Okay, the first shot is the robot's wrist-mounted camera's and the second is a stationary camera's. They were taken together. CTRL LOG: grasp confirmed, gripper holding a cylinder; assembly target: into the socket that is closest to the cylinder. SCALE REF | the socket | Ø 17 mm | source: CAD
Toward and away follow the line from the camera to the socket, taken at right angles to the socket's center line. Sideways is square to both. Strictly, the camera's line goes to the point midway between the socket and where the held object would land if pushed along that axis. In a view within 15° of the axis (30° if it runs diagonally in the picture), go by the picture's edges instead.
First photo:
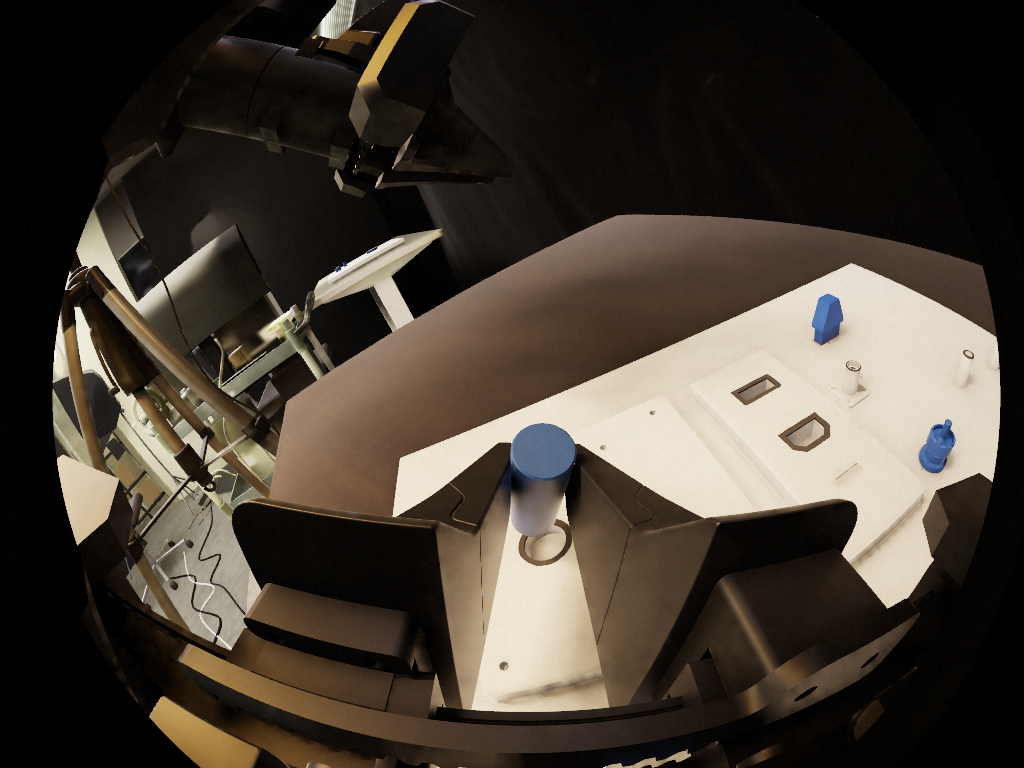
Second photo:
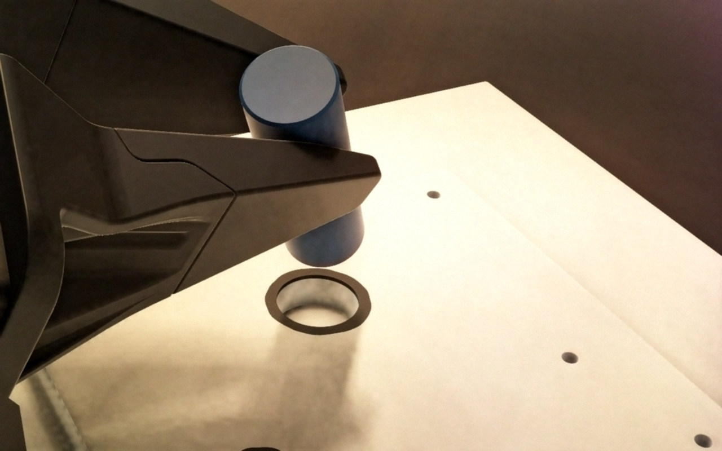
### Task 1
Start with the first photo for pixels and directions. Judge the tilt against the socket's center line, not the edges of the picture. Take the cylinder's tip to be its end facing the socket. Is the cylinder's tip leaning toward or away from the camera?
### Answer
It's leaning away from the camera.
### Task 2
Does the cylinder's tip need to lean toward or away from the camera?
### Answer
It needs to lean toward the camera.
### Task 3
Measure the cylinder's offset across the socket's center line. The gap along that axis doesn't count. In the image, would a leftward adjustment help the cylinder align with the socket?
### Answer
Yes
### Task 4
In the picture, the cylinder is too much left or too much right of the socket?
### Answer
Too much right
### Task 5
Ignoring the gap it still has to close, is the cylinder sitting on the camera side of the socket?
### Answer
Yes
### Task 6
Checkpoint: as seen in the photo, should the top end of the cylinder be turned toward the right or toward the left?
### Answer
left
